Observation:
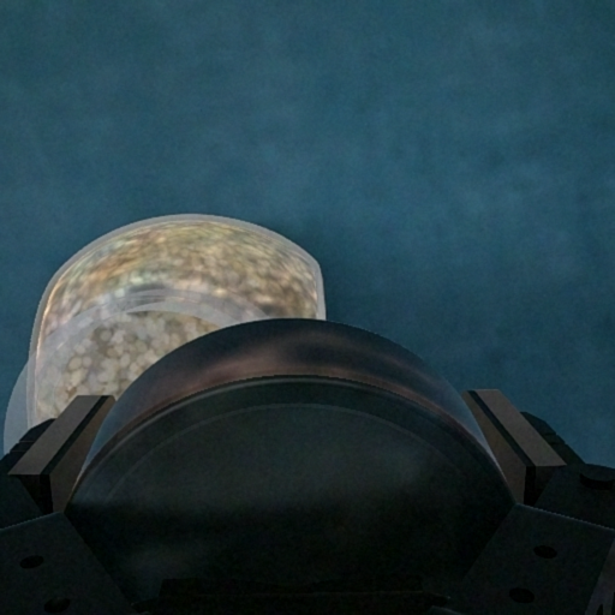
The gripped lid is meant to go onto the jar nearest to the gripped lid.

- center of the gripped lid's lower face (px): [290, 505]
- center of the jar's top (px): [156, 445]
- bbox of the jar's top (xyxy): [3, 295, 307, 591]
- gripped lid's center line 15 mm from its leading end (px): [292, 567]
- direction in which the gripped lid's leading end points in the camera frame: [-0.04, -0.33, 0.94]
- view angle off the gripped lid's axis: 34°
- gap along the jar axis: 28.2 mm
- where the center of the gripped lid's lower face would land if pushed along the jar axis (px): [291, 455]
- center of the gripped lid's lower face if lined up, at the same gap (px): [122, 494]
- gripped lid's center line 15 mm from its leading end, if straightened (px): [289, 544]
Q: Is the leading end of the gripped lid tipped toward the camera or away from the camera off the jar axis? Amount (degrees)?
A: toward, 13°
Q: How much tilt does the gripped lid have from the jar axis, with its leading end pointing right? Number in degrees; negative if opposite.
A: -6
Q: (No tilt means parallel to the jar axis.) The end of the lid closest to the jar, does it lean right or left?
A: It leans left.
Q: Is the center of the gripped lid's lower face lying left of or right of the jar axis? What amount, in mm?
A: right, 26.3 mm
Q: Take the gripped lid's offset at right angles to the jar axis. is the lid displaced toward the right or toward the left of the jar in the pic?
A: toward the right
